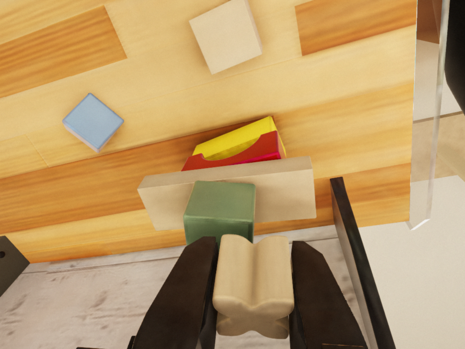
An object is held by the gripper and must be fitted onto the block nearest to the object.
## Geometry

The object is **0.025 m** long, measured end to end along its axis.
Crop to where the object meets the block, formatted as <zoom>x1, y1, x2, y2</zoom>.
<zoom>170, 109, 410, 349</zoom>
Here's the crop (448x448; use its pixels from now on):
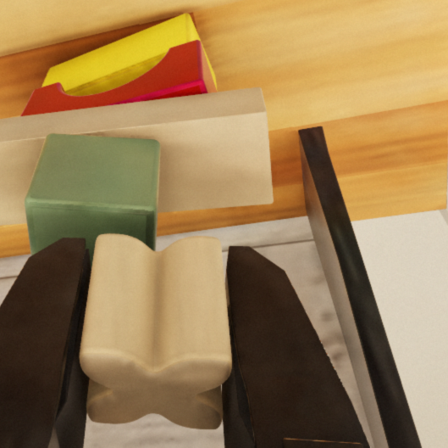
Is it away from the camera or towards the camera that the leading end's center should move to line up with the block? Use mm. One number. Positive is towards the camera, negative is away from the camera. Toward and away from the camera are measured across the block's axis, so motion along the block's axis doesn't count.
-7.3
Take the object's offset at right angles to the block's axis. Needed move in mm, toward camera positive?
-7.3 mm
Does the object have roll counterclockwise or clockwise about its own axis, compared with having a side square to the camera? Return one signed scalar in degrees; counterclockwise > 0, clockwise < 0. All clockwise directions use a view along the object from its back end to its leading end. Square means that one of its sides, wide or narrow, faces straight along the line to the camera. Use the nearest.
0.4
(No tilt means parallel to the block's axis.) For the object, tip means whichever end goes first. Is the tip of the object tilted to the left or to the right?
The tip is tilted to the left.
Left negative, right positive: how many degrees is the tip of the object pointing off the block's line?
-1.5°
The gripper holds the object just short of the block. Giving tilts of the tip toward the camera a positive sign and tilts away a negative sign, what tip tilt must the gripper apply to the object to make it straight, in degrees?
-4.9°
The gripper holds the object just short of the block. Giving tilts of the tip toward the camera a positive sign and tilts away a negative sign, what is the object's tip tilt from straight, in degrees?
+4.9°
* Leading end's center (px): [157, 272]
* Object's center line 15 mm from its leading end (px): [155, 339]
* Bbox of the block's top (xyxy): [23, 202, 156, 302]
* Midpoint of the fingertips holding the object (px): [157, 276]
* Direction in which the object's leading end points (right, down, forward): [0.08, -0.60, 0.79]
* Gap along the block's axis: 8.9 mm
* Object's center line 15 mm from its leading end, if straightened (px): [154, 335]
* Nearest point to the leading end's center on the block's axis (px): [85, 286]
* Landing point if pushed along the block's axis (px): [158, 240]
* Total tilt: 5.1 degrees
